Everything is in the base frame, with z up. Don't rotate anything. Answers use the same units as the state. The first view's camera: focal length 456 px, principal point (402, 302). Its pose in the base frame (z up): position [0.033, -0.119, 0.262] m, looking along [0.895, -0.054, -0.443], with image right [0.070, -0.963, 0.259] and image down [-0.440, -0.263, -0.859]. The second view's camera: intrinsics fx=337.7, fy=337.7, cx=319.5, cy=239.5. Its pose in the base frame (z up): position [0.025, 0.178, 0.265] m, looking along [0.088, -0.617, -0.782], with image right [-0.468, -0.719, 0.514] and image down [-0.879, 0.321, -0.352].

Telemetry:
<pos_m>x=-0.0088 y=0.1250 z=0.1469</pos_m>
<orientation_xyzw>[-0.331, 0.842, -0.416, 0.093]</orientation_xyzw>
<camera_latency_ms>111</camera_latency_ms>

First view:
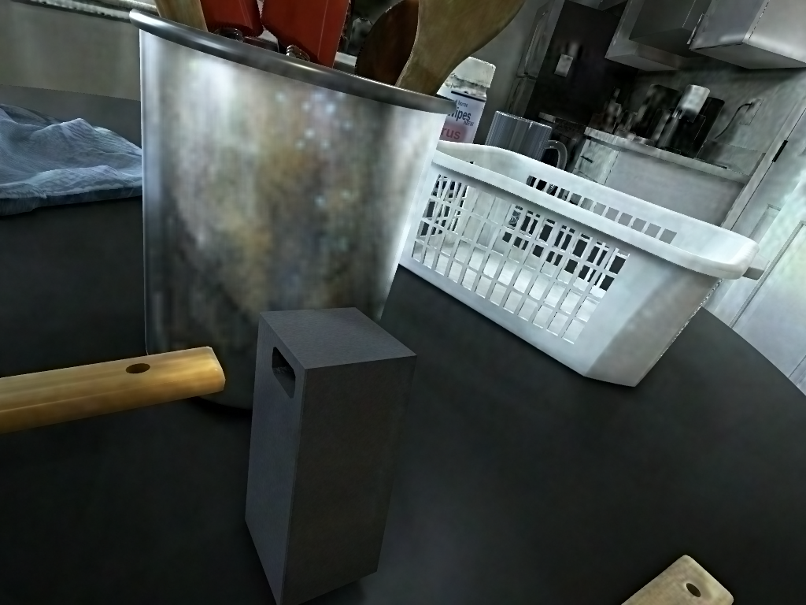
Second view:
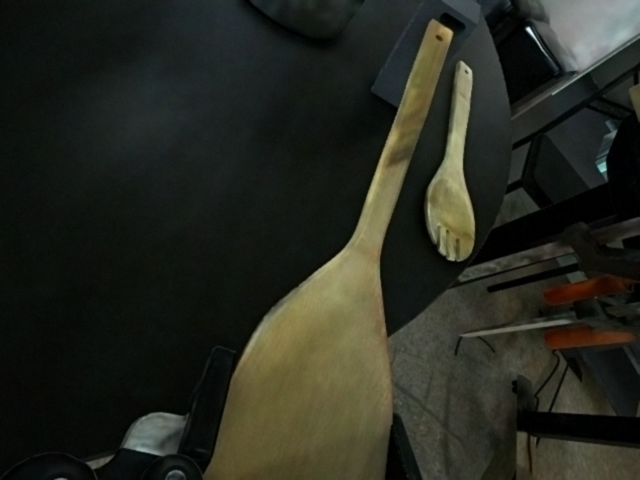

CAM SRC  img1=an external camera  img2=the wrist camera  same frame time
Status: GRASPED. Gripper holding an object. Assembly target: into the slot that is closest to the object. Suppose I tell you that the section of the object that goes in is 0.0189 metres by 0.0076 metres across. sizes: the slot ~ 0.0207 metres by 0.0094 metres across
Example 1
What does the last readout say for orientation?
[-0.331, 0.842, -0.416, 0.093]
